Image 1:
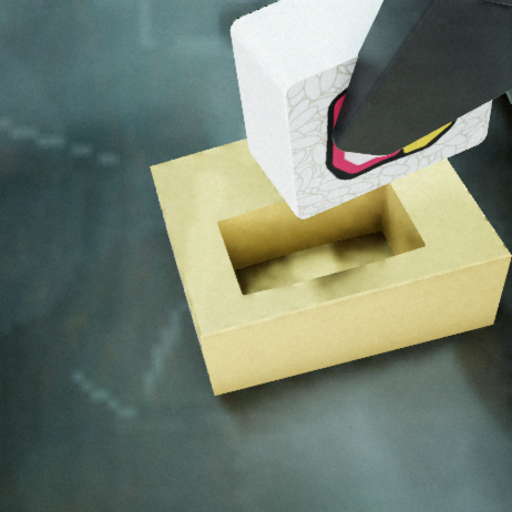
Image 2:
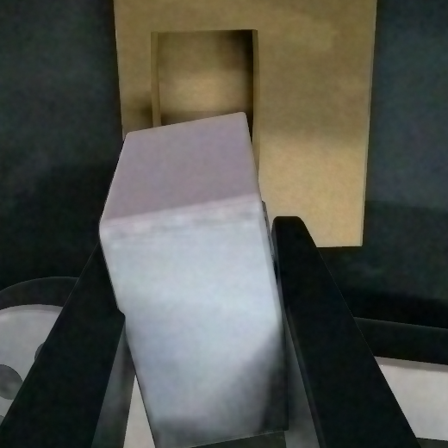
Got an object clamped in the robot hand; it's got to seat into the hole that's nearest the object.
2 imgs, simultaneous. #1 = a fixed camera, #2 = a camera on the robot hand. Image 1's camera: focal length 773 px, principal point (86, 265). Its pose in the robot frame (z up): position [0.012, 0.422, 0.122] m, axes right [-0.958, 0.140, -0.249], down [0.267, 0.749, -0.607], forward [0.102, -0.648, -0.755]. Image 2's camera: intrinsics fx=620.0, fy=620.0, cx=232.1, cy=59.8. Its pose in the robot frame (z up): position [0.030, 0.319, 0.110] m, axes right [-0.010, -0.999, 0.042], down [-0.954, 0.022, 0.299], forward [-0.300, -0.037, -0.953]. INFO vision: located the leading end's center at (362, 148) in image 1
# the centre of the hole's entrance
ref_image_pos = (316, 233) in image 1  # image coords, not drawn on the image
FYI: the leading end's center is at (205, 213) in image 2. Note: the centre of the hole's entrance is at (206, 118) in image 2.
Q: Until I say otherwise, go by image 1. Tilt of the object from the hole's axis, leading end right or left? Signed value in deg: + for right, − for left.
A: 1
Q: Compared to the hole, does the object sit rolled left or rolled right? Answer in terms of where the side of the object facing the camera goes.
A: Right
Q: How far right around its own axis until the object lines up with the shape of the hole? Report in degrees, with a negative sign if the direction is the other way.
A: -9
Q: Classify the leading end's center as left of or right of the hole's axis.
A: Right
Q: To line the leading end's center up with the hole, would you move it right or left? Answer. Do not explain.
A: Left
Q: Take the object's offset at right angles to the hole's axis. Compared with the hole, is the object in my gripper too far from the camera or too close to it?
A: It's too far from the camera.
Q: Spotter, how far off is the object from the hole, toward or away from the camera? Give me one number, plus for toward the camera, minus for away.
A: -2.6 mm
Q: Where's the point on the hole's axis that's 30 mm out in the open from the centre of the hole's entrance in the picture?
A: (311, 125)
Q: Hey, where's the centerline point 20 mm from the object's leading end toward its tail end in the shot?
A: (361, 62)
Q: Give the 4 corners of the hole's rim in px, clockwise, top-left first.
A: (216, 220), (384, 173), (427, 247), (243, 297)
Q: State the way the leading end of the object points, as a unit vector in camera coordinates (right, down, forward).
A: [0.27, 0.60, 0.75]
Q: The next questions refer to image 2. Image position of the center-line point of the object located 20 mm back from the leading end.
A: (206, 284)
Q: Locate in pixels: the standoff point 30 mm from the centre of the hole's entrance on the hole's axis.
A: (206, 192)
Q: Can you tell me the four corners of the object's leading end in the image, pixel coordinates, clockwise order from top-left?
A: (126, 129), (244, 108), (277, 289), (169, 308)
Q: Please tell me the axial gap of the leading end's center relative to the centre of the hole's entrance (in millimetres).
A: 21.2
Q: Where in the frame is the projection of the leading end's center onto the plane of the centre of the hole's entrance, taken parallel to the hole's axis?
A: (205, 158)
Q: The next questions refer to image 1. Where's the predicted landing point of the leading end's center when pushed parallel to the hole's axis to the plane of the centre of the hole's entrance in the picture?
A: (360, 223)
